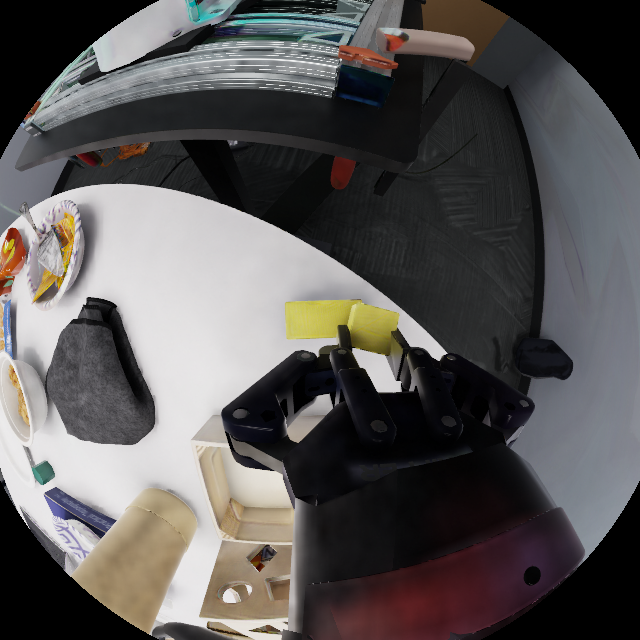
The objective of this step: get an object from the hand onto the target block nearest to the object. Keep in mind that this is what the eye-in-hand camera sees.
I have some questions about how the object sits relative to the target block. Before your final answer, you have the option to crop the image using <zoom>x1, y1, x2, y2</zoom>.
<zoom>250, 220, 490, 460</zoom>
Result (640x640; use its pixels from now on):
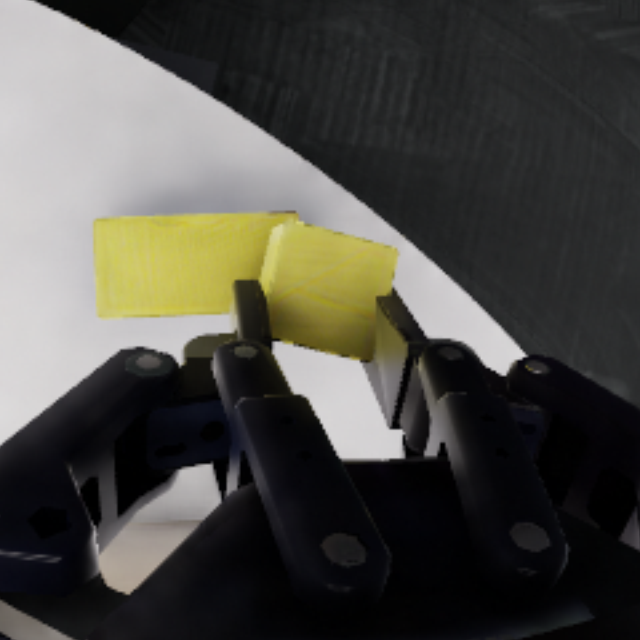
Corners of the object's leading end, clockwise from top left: (272, 225), (372, 252), (348, 352), (247, 327)
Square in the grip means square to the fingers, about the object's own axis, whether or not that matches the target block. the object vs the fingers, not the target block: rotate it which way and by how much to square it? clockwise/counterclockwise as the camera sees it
counterclockwise, 11.9°
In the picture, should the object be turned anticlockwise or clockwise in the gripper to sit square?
anticlockwise
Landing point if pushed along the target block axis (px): (308, 289)
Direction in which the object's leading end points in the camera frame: [0.01, 0.01, 1.00]
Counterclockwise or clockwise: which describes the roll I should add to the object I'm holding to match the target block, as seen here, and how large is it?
Counterclockwise, 16.3°.
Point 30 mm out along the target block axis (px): (212, 264)
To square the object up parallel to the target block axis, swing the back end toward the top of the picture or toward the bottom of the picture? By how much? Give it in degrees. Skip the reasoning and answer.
Down, 0.8 degrees
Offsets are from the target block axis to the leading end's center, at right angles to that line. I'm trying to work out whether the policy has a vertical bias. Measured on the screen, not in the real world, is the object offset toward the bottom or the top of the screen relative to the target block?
Bottom
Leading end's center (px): (311, 289)
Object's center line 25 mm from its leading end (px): (328, 292)
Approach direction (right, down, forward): [-0.08, 0.00, 1.00]
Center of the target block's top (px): (199, 264)
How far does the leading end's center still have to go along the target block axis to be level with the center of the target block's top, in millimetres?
Hard to tell when looking along the axis: probably 0 to 15 mm. A look from the side would settle it.
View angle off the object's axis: 10.2 degrees
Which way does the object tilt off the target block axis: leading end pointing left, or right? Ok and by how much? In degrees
Right, 5.3 degrees
